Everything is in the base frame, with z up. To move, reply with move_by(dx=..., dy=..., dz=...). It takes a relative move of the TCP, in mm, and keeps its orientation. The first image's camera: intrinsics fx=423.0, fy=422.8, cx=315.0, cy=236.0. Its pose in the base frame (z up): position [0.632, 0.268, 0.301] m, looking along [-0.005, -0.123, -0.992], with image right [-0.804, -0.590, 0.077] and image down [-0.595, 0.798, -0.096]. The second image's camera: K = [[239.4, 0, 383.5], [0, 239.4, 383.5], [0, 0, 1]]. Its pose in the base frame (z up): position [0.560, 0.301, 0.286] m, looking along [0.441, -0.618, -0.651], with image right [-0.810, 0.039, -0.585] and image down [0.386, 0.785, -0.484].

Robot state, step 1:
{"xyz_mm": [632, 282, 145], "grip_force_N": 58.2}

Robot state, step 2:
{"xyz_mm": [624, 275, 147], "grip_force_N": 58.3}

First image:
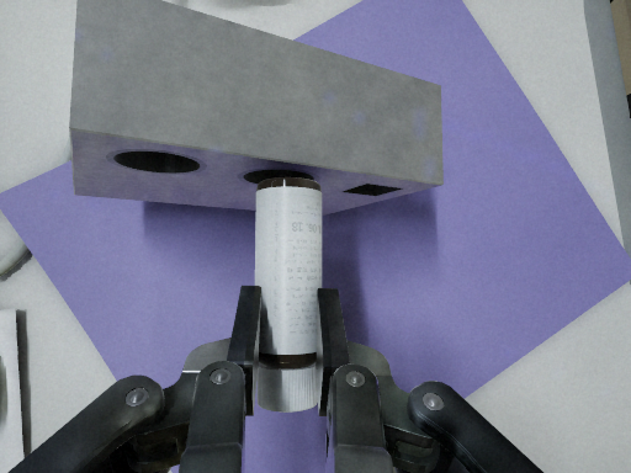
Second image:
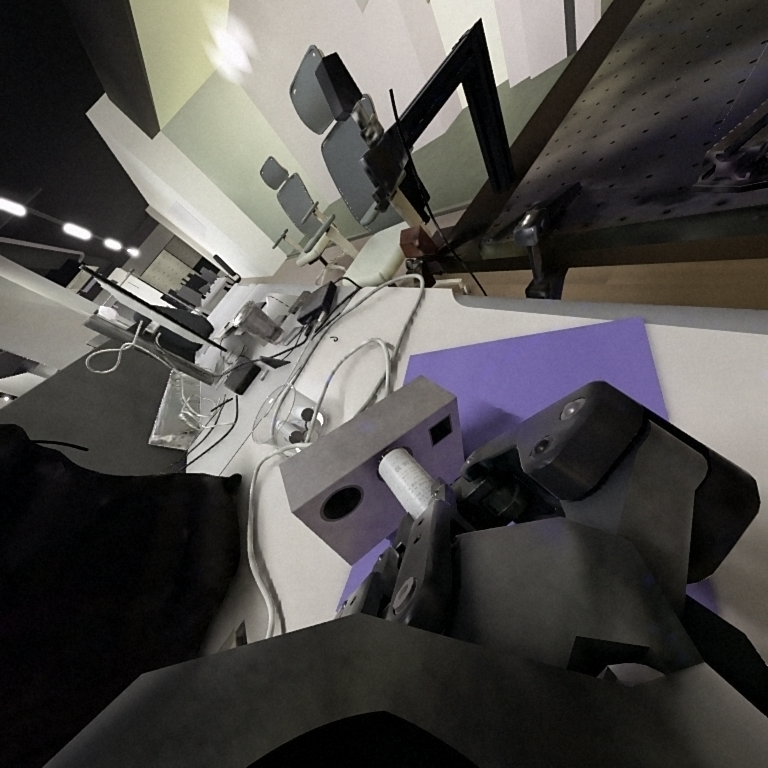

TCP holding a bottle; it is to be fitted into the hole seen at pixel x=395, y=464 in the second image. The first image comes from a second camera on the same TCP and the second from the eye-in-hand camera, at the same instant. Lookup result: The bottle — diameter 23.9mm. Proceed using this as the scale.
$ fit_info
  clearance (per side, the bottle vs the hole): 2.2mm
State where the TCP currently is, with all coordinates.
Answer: [624, 275, 147]

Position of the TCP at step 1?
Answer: [632, 282, 145]

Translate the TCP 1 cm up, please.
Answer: move_by(dx=0, dy=0, dz=10)
